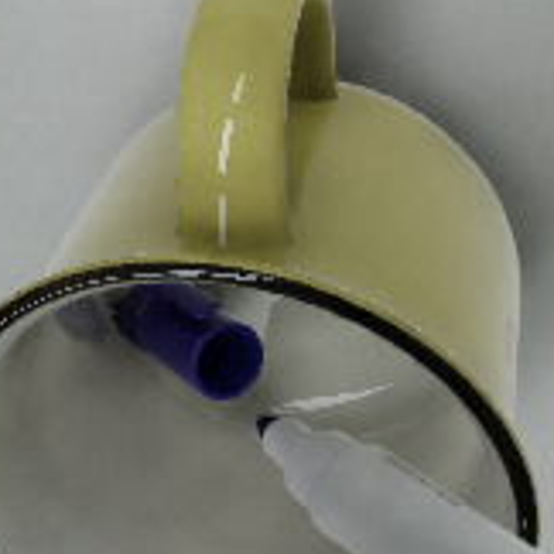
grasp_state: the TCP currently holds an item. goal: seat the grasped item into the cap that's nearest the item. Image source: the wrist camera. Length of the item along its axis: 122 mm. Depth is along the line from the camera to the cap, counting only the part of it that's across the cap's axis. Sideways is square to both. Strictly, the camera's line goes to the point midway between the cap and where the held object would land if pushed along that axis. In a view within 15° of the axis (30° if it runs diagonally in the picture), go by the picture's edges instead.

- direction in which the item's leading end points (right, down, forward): [-0.53, -0.09, 0.85]
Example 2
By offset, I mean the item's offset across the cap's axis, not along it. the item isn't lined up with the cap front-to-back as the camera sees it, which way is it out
forward, toward the camera
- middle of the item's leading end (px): (260,420)
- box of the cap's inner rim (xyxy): [196, 329, 258, 394]
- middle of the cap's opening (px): (227,362)
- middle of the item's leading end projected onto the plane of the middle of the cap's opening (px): (187,367)
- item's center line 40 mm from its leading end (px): (397,523)
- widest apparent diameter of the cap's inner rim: 70 px
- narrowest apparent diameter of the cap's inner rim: 57 px
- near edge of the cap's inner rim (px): (203,345)
